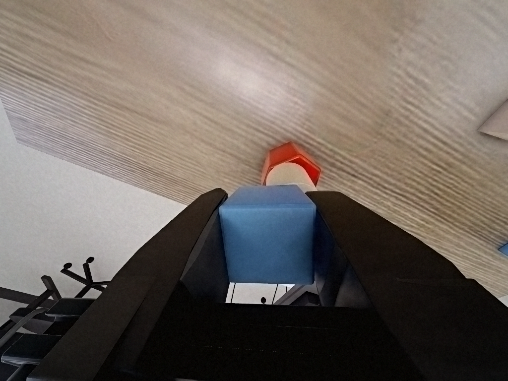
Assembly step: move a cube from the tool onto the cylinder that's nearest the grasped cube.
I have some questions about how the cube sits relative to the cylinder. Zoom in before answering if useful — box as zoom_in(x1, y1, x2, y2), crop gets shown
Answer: zoom_in(170, 130, 350, 310)
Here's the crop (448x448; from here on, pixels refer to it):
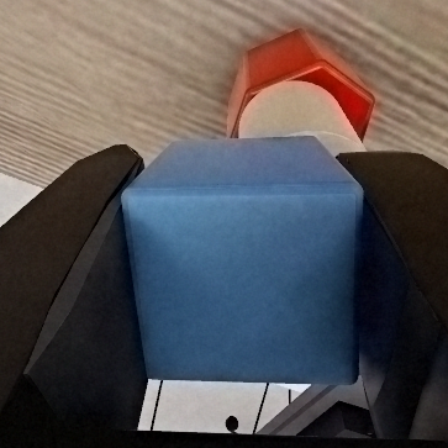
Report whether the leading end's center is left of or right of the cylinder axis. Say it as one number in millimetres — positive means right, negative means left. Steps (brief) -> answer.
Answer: Leading end at x=244, y=205, cylinder at x=307, y=192
Gap along the axis ≈ 4.3 mm
Pushed straight on, it lands at x=244, y=192
Its miss has a component of 62.3 px left
Scale that way ≈ 4.76 px/mm
Offset = 62.3 / 4.76 = 13.1 mm
=> -13.1
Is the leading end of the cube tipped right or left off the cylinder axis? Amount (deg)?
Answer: Left, 1°
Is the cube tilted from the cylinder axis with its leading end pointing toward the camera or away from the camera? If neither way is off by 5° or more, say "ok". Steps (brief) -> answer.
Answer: Leading end at x=244, y=205
20 mm back along its center line: x=243, y=254
If it were straight, that would be at x=246, y=284
The difference has a component of 26.5 px toward the camera
At about 4.62 px/mm, that's 26.5 / 4.62 = 5.7 mm
Its tail end leans asin(5.7 / 20) = 17° that way, so its leading end points away from the camera
=> Away
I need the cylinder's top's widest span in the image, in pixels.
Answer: 141 px
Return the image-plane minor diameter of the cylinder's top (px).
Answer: 109 px
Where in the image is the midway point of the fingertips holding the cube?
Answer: x=243, y=201
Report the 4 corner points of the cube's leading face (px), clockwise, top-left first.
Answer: x=168, y=140, x=318, y=133, x=318, y=267, x=180, y=268
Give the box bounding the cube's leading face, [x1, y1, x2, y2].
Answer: [168, 133, 318, 268]
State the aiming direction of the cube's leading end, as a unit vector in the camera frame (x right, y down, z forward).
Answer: [0.10, -0.23, 0.97]
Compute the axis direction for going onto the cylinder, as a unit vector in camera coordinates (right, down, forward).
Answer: [0.07, -0.50, 0.86]
